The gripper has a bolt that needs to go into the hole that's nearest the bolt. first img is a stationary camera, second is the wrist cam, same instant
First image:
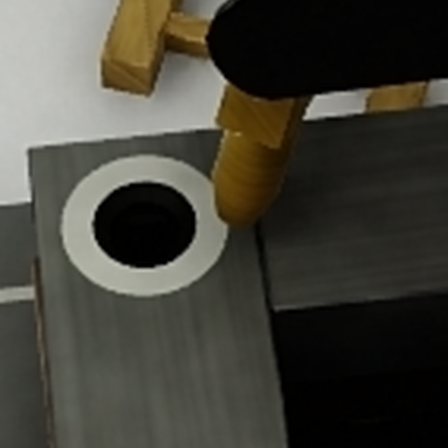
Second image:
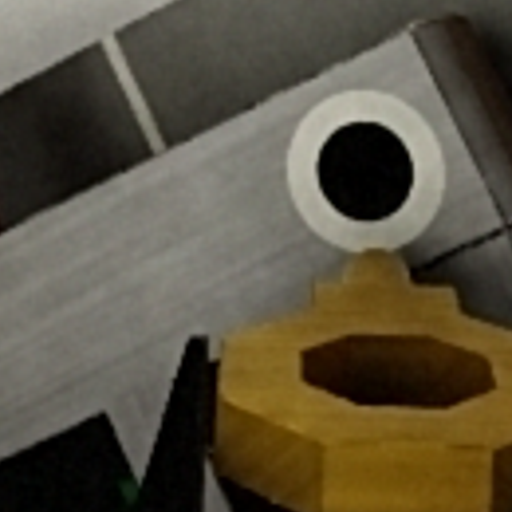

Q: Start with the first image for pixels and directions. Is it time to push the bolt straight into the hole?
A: Not yet. Swing the bolt's tail end 12° left and 13° towards the camera, pivoting on its leading end. Move the bolt 8 mm left and 1 mm away from the camera. Then slide it straight in.
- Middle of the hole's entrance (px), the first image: (144, 224)
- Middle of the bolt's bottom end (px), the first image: (235, 214)
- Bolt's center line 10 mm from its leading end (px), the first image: (262, 130)
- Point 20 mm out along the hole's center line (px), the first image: (139, 90)
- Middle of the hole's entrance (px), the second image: (364, 171)
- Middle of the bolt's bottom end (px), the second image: (374, 266)
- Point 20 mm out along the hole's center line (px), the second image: (308, 205)
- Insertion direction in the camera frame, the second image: [0.29, 0.06, 0.96]
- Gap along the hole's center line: 3 mm
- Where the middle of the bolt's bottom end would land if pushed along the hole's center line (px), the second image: (382, 260)
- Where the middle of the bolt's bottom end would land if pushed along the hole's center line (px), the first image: (235, 235)
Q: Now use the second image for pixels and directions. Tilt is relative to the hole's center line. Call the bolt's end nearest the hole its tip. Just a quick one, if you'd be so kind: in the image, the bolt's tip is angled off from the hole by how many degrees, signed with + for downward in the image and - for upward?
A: -7°
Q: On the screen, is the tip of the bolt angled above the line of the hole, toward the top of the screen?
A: Yes
